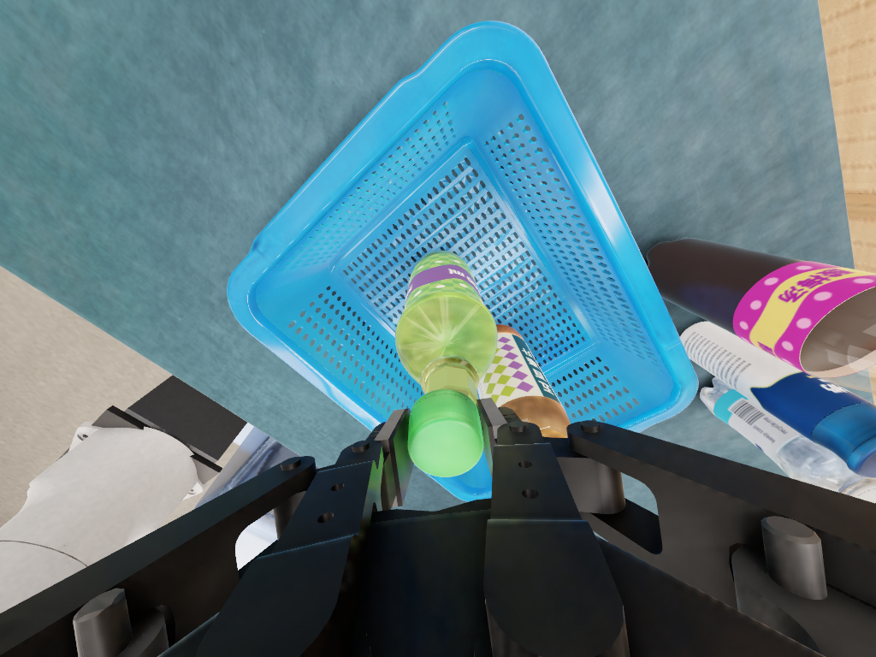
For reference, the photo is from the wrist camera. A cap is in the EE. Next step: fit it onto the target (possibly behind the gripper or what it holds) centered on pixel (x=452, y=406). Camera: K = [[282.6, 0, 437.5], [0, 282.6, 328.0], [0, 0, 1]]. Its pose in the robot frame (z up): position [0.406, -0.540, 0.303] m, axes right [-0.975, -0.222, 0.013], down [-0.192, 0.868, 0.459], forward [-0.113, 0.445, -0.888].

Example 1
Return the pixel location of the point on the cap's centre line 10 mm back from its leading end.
(445, 434)
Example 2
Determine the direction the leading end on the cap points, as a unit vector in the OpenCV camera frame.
[-0.01, -0.32, 0.95]
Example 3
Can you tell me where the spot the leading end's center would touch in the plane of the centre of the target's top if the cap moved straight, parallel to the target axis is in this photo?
(444, 408)
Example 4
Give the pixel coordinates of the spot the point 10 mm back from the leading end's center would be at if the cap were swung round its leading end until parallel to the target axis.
(445, 437)
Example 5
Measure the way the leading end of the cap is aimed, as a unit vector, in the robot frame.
[-0.04, 0.14, -0.99]
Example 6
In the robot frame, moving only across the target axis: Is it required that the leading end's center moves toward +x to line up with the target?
No
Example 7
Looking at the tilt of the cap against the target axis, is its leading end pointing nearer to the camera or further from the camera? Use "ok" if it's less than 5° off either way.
Further
